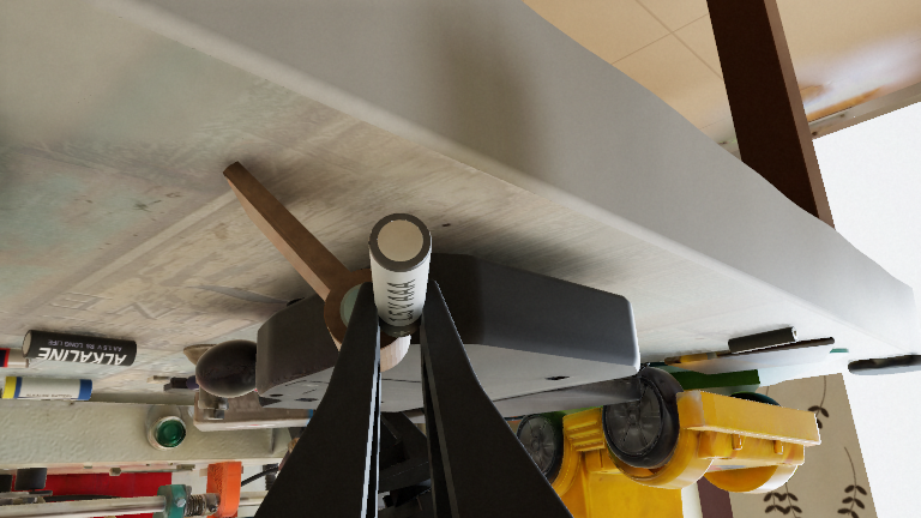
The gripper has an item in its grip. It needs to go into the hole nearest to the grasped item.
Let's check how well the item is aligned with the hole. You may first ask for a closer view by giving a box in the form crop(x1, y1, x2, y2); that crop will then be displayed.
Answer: crop(300, 220, 490, 410)
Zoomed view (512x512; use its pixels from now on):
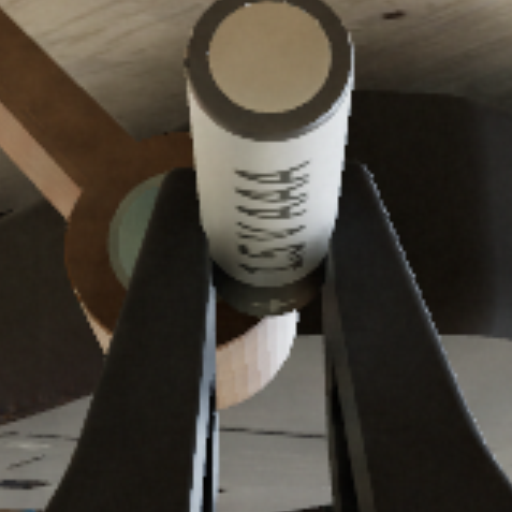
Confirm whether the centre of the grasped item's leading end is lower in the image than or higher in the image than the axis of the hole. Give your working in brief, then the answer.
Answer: Leading end at [268, 264], hole at [182, 240]
Gap along the axis ≈ 13.9 mm
Pushed straight in, it lands at [269, 301]
Its miss has a component of 58.8 px down in the image
Scale that way ≈ 10.69 px/mm
Offset = 58.8 / 10.69 = 5.5 mm
Answer: Lower
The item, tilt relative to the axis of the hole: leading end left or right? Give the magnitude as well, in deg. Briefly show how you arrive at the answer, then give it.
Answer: Leading end at [268, 264]
30 mm back along its center line: [269, 137]
If it were straight, that would be at [263, 157]
The difference has a component of 5.1 px right
At about 14.78 px/mm, that's 5.1 / 14.78 = 0.3 mm
Its tail end leans asin(0.3 / 30) = 1° that way, so its leading end points left
Answer: Left, 1°
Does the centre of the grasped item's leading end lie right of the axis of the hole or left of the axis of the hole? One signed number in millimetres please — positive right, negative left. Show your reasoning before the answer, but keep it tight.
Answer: Leading end at [268, 264], hole at [182, 240]
Gap along the axis ≈ 13.9 mm
Pushed straight in, it lands at [269, 301]
Its miss has a component of 90.0 px right
Scale that way ≈ 11.02 px/mm
Offset = 90.0 / 11.02 = 8.2 mm
Answer: 8.2
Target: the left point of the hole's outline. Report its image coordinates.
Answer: [117, 239]
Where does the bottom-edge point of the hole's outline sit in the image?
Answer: [179, 302]
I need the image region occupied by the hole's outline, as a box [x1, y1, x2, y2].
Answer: [118, 180, 245, 302]
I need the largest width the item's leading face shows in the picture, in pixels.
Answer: 120 px
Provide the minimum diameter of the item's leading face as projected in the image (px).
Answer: 114 px
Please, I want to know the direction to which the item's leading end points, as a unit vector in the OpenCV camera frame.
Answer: [-0.09, 0.37, 0.93]
